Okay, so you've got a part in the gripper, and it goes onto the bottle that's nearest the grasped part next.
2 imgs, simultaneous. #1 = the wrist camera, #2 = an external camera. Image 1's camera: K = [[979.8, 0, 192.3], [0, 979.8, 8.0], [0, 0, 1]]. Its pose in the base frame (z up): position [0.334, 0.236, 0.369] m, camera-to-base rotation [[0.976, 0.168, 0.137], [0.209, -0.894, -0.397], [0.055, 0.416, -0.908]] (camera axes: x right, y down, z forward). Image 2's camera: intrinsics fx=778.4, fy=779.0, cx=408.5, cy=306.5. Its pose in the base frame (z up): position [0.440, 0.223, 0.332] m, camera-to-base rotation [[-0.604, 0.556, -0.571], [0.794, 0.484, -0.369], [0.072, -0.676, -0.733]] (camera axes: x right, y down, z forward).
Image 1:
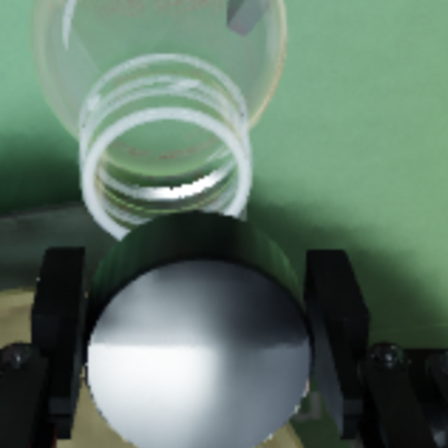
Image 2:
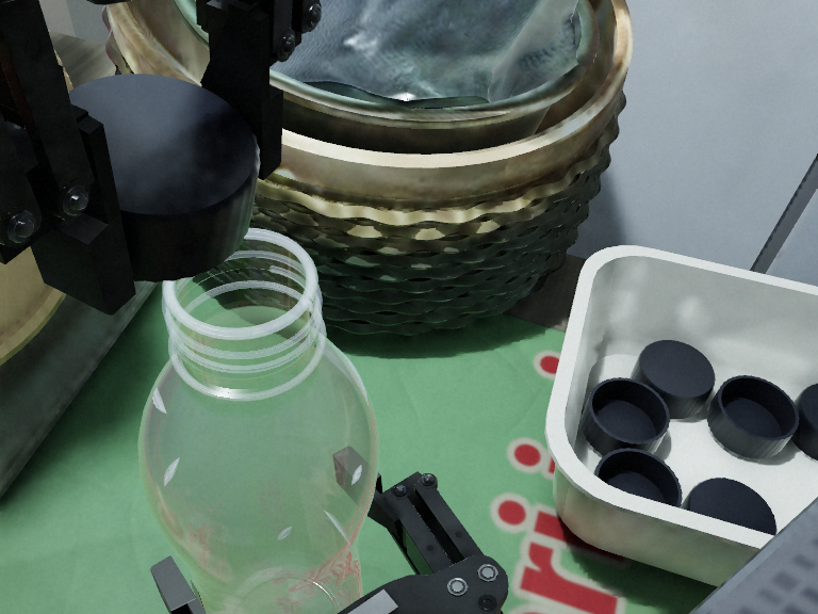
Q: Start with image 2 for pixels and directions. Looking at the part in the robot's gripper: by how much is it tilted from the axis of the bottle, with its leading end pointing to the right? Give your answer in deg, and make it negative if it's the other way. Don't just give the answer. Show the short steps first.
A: Leading end at [151, 204]
10 mm back along its center line: [152, 169]
If it were straight, that would be at [142, 165]
The difference has a component of 8.8 px to the right
At about 5.34 px/mm, that's 8.8 / 5.34 = 1.6 mm
Its back end leans asin(1.6 / 10) = 9° that way, so its leading end points to the left
Answer: -9

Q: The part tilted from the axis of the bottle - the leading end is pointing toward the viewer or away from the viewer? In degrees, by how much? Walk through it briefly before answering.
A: If it were straight, the part would be seen about 51° from end-on
It's seen about 43° from end-on
Its back end leans 51 - 43 = 8° toward the viewer, so its leading end points away from the viewer
Answer: away, 8°

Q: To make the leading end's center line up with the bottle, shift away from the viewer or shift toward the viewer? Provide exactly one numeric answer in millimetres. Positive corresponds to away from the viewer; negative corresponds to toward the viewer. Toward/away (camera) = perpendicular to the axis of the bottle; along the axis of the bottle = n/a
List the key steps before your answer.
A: Image 2: leading end at [151, 204], bottle at [240, 277]
Image 1: leading end at [194, 309], bottle at [167, 184]
Let g be the gap along the axis, d the offset away from image 2's camera, and s the offset to the right in image 2
s ≈ -15.6 mm
In image 2 it looks 16.7 mm out along the axis: 0.71 g + 0.7 d + 0.04 s = 16.7
In image 1 it looks 3.8 mm across the axis (right is positive): -0.77 d - 0.64 s = 3.8
Solving: g = 16.5 mm, d = 8.0 mm
Answer: -8.0
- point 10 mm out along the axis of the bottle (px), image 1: [168, 215]
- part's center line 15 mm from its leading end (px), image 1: [198, 354]
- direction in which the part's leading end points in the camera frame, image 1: [-0.05, -0.21, 0.98]
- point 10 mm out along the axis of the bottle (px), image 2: [236, 243]
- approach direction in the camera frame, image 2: [-0.07, 0.68, 0.73]
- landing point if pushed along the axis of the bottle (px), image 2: [164, 262]
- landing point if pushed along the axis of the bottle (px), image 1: [189, 252]

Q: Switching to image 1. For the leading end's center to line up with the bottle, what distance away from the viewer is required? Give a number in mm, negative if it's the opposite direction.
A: -17.1

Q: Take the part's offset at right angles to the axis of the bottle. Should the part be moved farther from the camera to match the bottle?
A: No
